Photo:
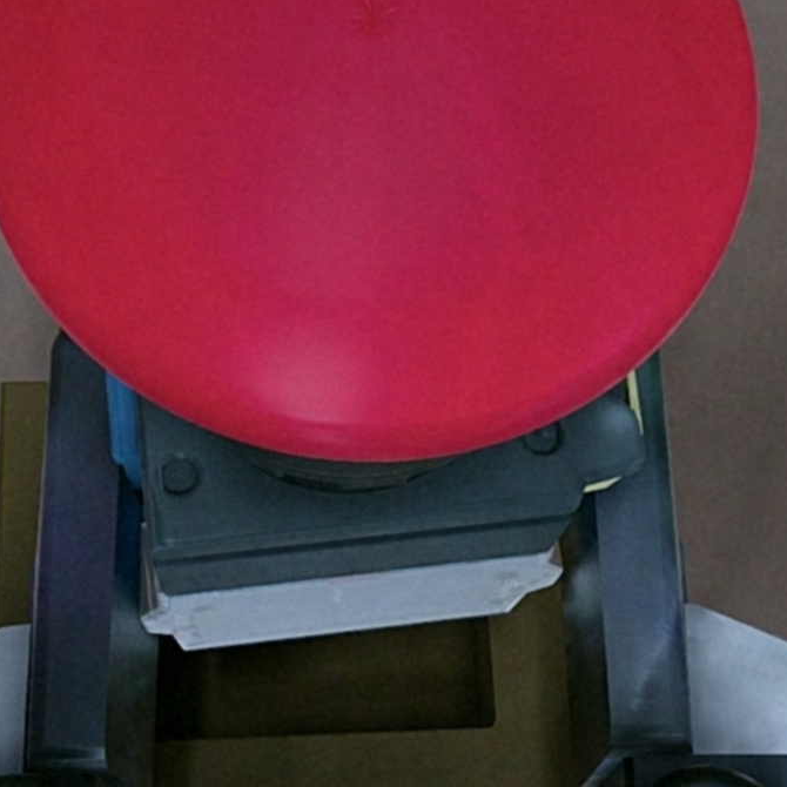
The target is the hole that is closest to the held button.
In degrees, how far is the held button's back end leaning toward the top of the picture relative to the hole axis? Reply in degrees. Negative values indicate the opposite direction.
0.8

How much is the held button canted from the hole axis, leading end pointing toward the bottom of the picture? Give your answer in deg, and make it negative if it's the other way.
0.8

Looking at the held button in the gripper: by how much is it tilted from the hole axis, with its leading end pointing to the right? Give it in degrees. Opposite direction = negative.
2.1

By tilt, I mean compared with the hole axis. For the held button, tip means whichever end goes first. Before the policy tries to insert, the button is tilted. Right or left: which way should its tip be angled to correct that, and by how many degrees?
Left, 2.1 degrees

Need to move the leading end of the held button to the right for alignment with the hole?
no

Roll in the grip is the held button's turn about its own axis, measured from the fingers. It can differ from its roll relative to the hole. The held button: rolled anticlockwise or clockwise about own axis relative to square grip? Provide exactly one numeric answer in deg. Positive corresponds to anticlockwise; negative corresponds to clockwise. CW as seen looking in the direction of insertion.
6.6

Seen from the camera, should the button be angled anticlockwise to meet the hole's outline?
No

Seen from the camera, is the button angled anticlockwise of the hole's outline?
Yes

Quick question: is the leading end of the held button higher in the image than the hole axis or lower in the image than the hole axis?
higher

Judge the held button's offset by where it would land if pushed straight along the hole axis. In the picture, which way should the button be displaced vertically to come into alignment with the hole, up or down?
Down

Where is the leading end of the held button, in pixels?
(330, 498)

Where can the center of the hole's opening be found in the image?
(314, 584)

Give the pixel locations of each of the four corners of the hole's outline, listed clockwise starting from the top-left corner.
(138, 446), (475, 440), (496, 727), (137, 741)

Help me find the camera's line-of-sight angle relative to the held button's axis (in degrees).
16.2

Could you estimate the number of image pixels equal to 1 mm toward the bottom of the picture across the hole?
8.9

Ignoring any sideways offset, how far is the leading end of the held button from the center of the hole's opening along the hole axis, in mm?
Unclear when looking along the axis: about 5 to 21 mm. A side view would help.

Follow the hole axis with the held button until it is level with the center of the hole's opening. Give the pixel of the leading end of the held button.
(322, 533)

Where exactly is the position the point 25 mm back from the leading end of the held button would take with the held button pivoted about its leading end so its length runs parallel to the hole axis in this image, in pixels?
(348, 420)
